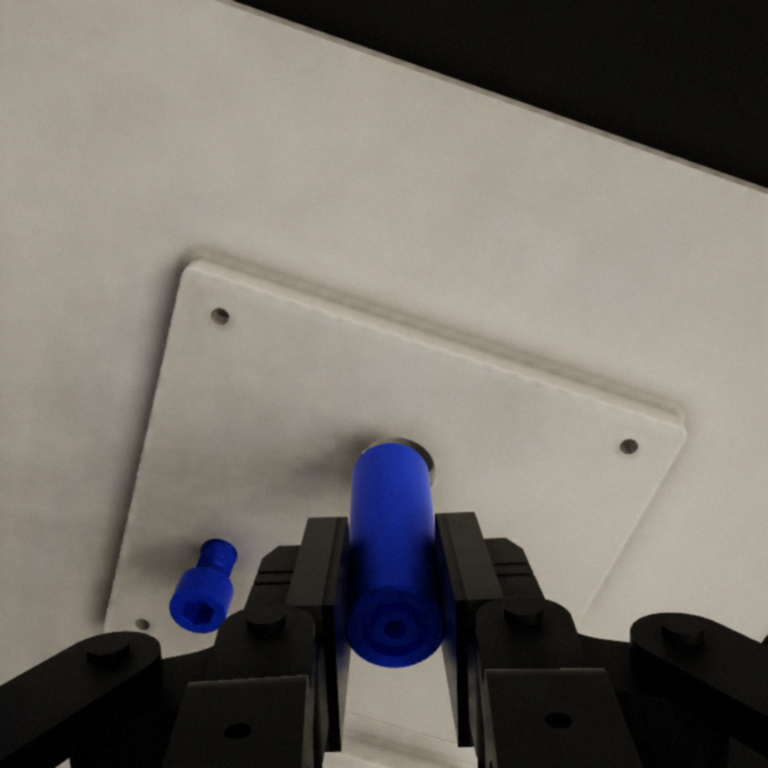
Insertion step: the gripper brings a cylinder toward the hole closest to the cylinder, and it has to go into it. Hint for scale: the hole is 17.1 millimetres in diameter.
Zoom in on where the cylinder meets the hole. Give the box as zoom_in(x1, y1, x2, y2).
zoom_in(170, 320, 570, 720)
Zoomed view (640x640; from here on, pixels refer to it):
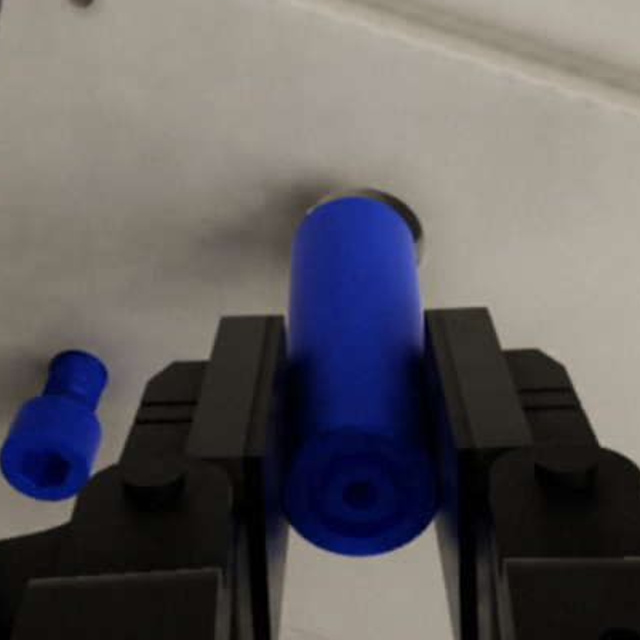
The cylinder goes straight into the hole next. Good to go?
No. Tilt the cylinder's back end 4.4 degrees left and 5.4 degrees to the far side, pivoting on its leading end. Shift the cylinder 1.0 mm right and 5.3 mm to the far side. Then push it straight in.
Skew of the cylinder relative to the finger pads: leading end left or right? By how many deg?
right, 0.1 degrees
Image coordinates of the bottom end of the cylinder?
(352, 250)
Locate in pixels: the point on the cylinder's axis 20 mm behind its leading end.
(355, 333)
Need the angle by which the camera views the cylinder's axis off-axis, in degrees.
29.2 degrees
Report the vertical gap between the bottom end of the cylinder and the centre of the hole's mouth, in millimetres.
10.1 mm
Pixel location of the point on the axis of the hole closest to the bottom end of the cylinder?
(356, 284)
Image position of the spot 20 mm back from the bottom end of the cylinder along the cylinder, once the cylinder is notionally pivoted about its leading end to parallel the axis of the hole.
(340, 345)
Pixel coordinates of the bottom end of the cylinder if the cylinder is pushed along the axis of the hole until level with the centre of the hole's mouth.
(358, 208)
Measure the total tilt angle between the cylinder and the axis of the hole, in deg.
7.0 degrees
